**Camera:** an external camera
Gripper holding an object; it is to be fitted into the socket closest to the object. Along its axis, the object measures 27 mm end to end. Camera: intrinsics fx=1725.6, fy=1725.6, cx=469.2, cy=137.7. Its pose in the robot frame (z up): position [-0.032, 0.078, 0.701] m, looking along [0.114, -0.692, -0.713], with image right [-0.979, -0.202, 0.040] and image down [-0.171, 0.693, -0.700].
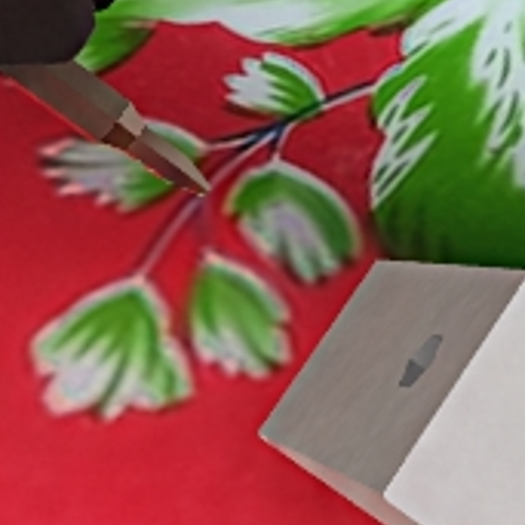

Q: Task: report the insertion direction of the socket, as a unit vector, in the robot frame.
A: [-0.82, 0.09, -0.57]
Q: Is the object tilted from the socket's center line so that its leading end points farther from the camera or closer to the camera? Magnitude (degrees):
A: 0 degrees
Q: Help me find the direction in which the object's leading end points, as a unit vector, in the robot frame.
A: [-0.82, 0.08, -0.57]
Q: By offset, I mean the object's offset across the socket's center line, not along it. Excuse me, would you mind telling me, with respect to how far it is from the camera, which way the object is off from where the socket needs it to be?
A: Too near the camera
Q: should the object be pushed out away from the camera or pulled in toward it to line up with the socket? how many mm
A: pushed out away from the camera, 4 mm
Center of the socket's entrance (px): (420, 360)
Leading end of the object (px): (207, 191)
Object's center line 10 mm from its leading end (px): (102, 115)
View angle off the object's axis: 81 degrees
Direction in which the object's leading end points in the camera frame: [0.76, 0.59, 0.26]
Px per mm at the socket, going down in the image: 12.1
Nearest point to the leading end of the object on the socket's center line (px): (195, 193)
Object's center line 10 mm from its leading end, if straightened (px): (102, 114)
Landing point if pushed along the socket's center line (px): (439, 364)
